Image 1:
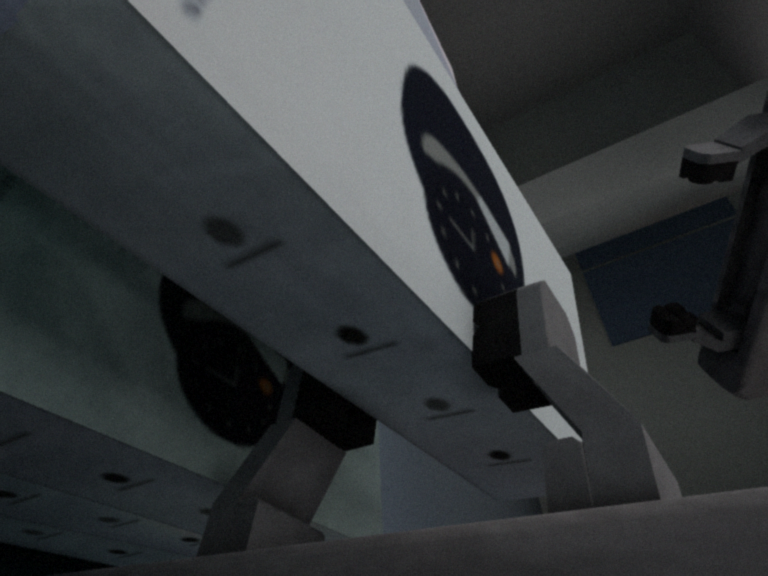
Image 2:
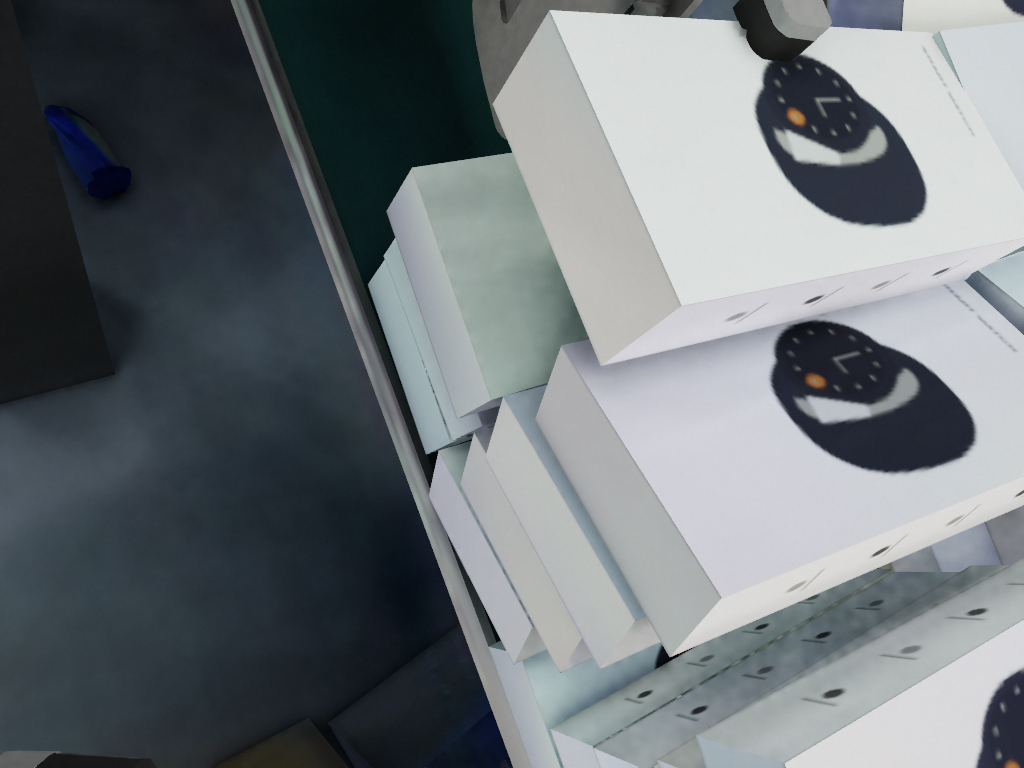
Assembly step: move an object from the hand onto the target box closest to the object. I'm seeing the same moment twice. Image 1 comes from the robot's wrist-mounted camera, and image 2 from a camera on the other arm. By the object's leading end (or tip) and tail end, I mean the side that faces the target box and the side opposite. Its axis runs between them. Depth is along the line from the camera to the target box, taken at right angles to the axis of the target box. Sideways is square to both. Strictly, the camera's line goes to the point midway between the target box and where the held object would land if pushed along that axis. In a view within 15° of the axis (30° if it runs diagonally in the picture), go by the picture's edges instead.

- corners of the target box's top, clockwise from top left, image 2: [411, 165], [772, 112], [842, 293], [490, 401]
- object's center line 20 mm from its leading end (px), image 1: [423, 230]
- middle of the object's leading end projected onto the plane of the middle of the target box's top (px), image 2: [673, 255]
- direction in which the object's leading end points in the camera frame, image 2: [-0.42, 0.37, 0.83]
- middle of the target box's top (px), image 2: [651, 237]
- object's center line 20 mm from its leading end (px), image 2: [799, 167]
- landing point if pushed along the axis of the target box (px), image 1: [230, 312]
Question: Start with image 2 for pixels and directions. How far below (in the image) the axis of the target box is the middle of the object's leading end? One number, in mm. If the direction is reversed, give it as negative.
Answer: +9.8
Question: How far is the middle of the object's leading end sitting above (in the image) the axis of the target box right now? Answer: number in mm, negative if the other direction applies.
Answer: -9.8
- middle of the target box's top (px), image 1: [242, 347]
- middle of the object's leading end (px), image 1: [358, 256]
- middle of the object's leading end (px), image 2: [753, 205]
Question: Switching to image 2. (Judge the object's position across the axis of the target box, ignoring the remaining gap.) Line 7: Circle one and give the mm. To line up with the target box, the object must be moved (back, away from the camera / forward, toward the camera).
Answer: Forward, toward the camera, 4.2 mm
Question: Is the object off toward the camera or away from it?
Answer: away
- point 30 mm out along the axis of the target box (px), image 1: [329, 312]
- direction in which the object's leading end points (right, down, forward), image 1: [-0.82, 0.29, 0.49]
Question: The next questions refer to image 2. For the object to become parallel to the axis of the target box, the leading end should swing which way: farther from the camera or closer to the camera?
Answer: farther
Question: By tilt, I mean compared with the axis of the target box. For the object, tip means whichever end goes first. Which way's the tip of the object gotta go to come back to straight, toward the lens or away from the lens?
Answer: Away
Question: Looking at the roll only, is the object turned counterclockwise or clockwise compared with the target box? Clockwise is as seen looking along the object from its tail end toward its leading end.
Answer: clockwise
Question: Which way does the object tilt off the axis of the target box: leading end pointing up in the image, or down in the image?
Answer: down
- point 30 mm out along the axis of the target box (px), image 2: [701, 202]
